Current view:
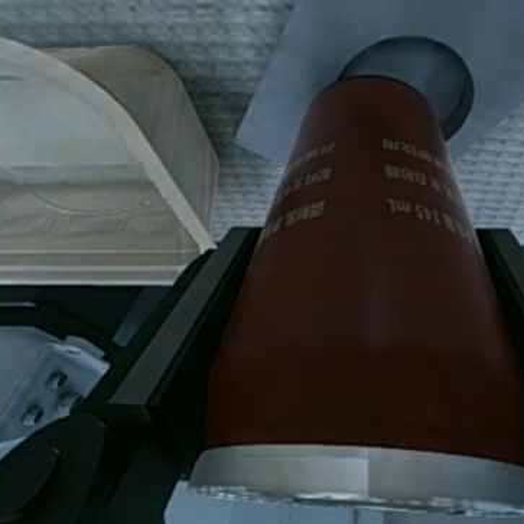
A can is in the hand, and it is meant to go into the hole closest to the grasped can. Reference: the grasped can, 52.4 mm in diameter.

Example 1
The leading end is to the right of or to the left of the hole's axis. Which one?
Left
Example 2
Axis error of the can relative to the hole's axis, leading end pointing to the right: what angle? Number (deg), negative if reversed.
1
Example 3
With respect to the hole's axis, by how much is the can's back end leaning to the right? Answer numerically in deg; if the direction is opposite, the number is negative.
-1
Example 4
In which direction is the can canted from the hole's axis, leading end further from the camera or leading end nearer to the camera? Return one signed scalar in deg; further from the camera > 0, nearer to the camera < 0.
2
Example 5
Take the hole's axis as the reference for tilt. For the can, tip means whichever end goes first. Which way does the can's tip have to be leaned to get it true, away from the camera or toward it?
Toward
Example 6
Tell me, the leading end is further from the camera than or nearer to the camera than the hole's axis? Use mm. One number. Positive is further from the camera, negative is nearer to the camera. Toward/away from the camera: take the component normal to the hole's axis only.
3.9
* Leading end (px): (369, 136)
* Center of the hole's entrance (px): (401, 105)
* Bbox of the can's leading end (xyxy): [301, 73, 438, 183]
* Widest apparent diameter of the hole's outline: 143 px
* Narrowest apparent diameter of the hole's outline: 120 px
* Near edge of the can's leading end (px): (360, 73)
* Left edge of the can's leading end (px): (303, 142)
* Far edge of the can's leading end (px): (375, 184)
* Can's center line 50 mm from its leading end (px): (367, 256)
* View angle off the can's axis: 36°
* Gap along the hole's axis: 13.7 mm
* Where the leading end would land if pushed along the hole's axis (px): (369, 116)
